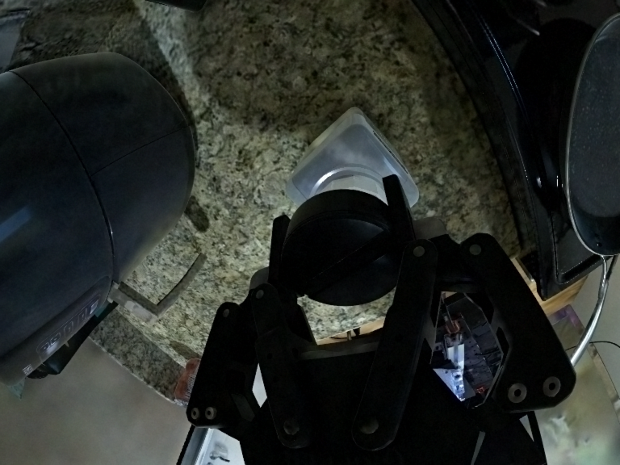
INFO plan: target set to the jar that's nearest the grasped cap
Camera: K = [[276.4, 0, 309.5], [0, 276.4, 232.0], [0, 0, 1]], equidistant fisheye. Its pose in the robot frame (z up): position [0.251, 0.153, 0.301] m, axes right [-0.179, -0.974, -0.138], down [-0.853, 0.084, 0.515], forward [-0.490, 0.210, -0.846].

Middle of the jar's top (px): (352, 228)
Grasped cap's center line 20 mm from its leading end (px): (343, 268)
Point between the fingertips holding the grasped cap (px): (339, 205)
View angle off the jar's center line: 30°
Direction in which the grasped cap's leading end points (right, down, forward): [0.10, -0.61, 0.78]
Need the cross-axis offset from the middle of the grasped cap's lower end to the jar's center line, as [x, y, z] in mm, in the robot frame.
[-5.2, -3.3, 0.0]
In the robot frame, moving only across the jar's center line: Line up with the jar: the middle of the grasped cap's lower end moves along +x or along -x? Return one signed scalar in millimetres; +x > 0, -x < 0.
-5.2
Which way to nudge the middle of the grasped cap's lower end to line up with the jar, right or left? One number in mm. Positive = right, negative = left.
3.9
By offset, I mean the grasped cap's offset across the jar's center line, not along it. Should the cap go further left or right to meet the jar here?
right
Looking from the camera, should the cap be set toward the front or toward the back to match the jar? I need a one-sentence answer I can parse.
It should be set toward the back.
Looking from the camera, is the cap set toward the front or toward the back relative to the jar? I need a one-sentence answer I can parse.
It is set toward the front.
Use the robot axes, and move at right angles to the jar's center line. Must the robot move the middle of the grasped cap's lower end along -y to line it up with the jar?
Yes
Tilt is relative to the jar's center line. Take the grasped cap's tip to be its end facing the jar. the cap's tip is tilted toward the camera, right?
yes
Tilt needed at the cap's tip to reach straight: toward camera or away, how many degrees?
Away, 7°
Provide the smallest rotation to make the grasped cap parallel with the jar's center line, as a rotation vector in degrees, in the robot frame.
[-1, 7, 0]
